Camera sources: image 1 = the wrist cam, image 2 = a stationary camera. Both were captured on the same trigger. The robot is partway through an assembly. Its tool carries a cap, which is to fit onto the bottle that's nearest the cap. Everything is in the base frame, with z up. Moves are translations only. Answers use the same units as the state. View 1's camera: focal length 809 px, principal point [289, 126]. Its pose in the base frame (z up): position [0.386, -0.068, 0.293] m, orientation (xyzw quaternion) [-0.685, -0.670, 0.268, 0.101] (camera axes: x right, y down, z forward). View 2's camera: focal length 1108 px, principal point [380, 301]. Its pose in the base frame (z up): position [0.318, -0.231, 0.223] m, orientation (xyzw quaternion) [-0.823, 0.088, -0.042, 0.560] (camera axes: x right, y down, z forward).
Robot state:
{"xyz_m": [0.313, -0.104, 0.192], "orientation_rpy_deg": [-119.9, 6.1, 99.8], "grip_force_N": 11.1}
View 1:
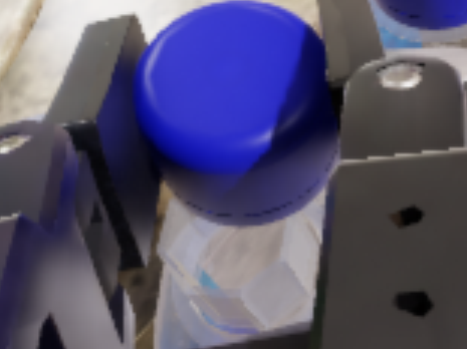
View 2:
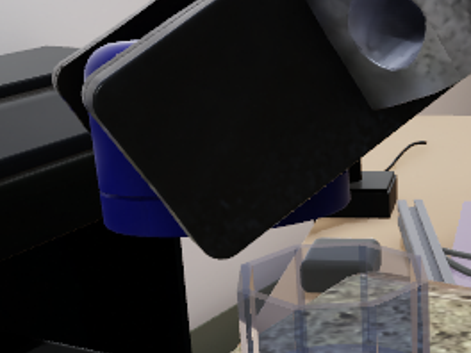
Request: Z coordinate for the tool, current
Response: 0.192 m
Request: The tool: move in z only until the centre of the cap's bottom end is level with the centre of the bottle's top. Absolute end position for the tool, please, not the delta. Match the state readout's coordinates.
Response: [0.313, -0.104, 0.185]
